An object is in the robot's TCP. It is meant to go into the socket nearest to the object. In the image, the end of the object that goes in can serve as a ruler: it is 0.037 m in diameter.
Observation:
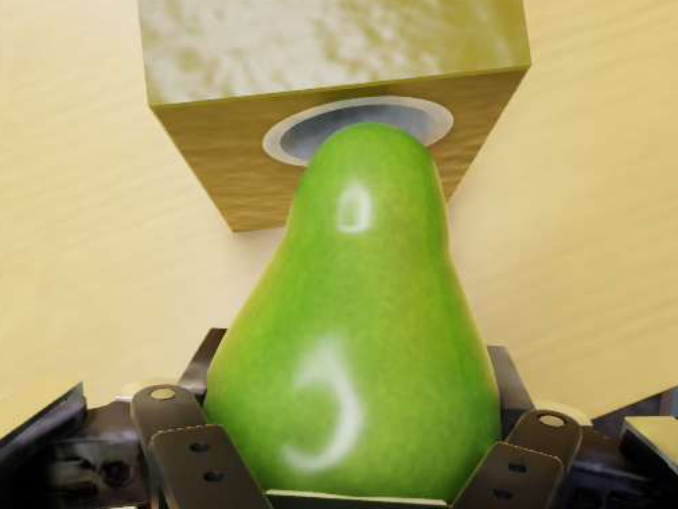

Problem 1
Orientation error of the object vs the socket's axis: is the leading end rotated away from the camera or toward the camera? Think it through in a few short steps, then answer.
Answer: If it were straight, the object would be seen about 70° from end-on
It's seen about 73° from end-on
Its tail end leans 73 - 70 = 3° away from the camera, so its leading end points toward the camera
Answer: Toward
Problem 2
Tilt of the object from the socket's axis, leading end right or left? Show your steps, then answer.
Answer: Leading end at (376, 127)
50 mm back along its center line: (356, 349)
If it were straight, that would be at (405, 348)
The difference has a component of 48.3 px left
At about 4.5 px/mm, that's 48.3 / 4.5 = 10.7 mm
Its tail end leans asin(10.7 / 50) = 12° that way, so its leading end points right
Answer: Right
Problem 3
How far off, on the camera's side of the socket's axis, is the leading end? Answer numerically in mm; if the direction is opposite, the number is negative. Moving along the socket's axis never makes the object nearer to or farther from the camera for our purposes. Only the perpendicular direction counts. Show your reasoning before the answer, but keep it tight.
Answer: Leading end at (376, 127), socket at (357, 136)
Gap along the axis ≈ 4.2 mm
Pushed straight in, it lands at (374, 109)
Its miss has a component of 24.0 px toward the camera
Scale that way ≈ 1.53 px/mm
Offset = 24.0 / 1.53 = 15.7 mm
Answer: 15.7
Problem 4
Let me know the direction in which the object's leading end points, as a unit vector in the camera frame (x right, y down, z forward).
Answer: [0.09, -1.00, 0.01]
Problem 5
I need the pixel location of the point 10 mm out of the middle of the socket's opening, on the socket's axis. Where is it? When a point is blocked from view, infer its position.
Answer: (362, 175)
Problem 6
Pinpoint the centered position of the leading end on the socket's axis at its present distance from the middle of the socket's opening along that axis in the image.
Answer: (360, 152)
